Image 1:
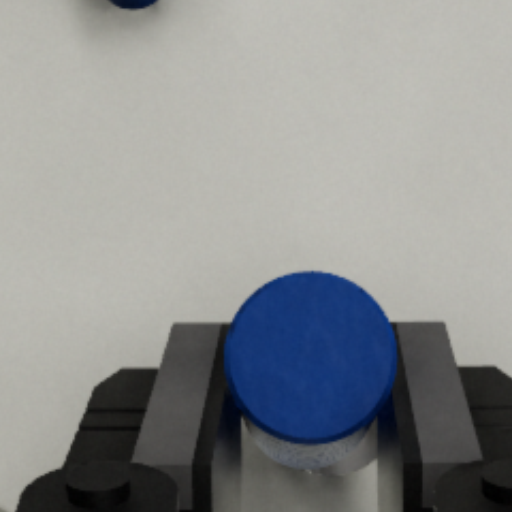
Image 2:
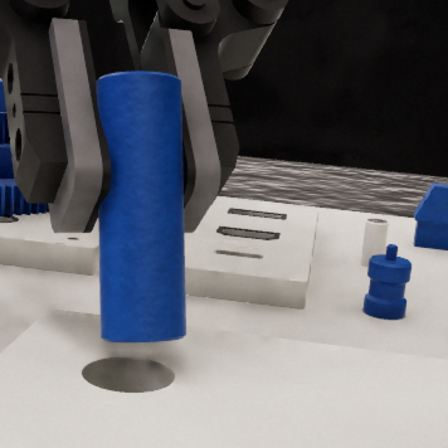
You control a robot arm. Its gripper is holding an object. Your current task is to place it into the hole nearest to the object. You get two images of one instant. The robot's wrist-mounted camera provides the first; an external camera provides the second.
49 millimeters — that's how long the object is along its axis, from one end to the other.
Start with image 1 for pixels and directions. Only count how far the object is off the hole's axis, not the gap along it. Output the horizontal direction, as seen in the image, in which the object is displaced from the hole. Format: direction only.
left
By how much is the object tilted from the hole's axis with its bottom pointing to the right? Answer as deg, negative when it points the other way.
-1
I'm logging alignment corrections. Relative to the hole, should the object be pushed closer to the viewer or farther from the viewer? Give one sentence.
It should be pushed farther from the viewer.
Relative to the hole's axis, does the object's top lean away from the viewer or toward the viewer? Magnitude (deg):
Toward, 16°
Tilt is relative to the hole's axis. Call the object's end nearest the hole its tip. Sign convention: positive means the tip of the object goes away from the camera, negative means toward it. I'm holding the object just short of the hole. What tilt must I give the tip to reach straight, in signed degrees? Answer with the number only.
-16
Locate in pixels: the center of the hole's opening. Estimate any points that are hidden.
(330, 409)
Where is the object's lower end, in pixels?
(307, 403)
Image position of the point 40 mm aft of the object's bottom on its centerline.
(310, 366)
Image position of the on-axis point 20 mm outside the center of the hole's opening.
(332, 346)
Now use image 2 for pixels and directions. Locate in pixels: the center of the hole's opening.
(128, 373)
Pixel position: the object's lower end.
(143, 338)
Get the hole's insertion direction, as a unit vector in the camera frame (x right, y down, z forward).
[-0.09, 0.98, 0.20]
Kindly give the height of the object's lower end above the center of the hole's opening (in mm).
6.0 mm
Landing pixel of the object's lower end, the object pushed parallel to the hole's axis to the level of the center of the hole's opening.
(141, 369)
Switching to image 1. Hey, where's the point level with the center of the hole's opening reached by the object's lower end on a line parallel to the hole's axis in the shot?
(307, 420)
